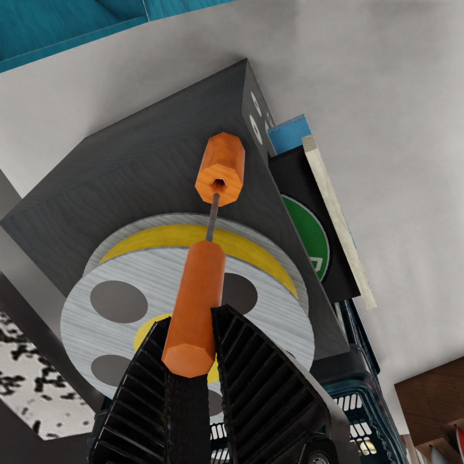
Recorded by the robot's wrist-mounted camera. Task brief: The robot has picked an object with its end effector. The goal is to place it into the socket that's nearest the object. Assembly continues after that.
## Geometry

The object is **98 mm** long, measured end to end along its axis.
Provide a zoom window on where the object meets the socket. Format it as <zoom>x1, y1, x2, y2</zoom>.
<zoom>170, 140, 270, 240</zoom>
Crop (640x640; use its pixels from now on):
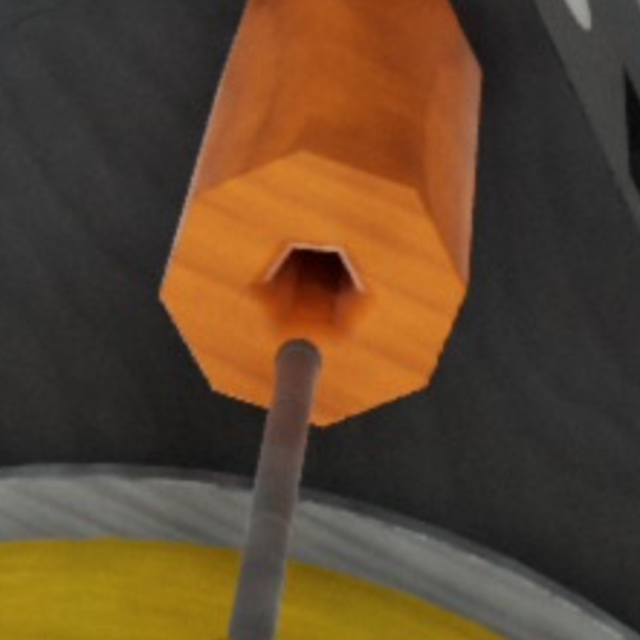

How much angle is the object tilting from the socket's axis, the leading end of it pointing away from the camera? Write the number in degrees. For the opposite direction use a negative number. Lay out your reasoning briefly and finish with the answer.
Leading end at (300, 350)
30 mm back along its center line: (262, 568)
If it were straight, that would be at (261, 567)
The difference has a component of 1.0 px away from the camera
At about 12.81 px/mm, that's 1.0 / 12.81 = 0.1 mm
Its tail end leans asin(0.1 / 30) = 0° that way
=> 0

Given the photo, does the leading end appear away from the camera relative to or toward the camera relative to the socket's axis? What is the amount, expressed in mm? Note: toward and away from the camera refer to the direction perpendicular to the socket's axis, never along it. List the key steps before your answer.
Leading end at (300, 350), socket at (311, 293)
Gap along the axis ≈ 6.6 mm
Pushed straight in, it lands at (307, 310)
Its miss has a component of 17.6 px away from the camera
Scale that way ≈ 11.61 px/mm
Offset = 17.6 / 11.61 = 1.5 mm
=> Away, 1.5 mm

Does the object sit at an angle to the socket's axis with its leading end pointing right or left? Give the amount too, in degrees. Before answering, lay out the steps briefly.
Leading end at (300, 350)
30 mm back along its center line: (262, 568)
If it were straight, that would be at (261, 567)
The difference has a component of 0.9 px right
At about 15.36 px/mm, that's 0.9 / 15.36 = 0.1 mm
Its tail end leans asin(0.1 / 30) = 0° that way
=> 0 degrees

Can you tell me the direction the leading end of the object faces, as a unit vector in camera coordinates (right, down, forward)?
[0.05, -0.55, 0.83]

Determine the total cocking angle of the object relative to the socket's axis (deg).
0 degrees
